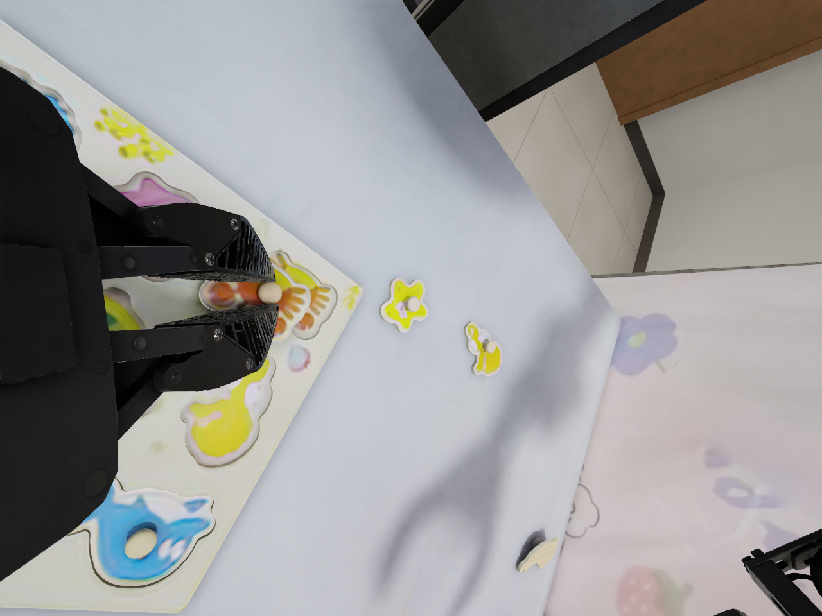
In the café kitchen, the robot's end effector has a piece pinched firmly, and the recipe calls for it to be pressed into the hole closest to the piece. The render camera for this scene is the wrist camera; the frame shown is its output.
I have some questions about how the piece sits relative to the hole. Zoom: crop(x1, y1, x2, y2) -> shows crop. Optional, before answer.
crop(100, 70, 490, 460)
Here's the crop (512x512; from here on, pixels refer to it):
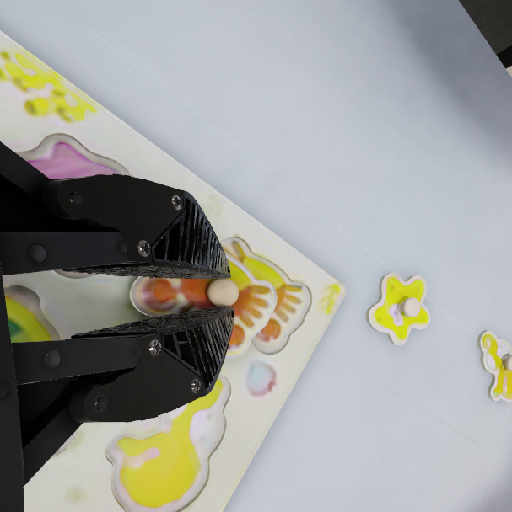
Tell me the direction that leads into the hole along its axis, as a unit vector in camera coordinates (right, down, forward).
[-0.60, -0.02, 0.80]
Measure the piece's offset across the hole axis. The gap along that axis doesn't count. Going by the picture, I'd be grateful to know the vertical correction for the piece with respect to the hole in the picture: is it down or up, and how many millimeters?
Down, 1 mm
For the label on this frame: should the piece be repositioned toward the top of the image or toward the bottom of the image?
Bottom
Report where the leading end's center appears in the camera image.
(209, 295)
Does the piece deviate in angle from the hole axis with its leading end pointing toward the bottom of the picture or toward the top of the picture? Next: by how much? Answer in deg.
Up, 0.2 degrees
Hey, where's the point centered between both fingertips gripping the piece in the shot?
(222, 292)
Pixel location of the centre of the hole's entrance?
(253, 298)
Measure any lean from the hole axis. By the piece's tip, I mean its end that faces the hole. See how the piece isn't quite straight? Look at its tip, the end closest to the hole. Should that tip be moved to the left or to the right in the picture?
Right
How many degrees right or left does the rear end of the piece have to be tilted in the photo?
6.8° left.
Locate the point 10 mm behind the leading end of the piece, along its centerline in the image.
(217, 295)
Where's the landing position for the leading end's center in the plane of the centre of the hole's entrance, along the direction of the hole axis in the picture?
(203, 296)
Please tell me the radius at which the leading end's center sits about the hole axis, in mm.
24 mm
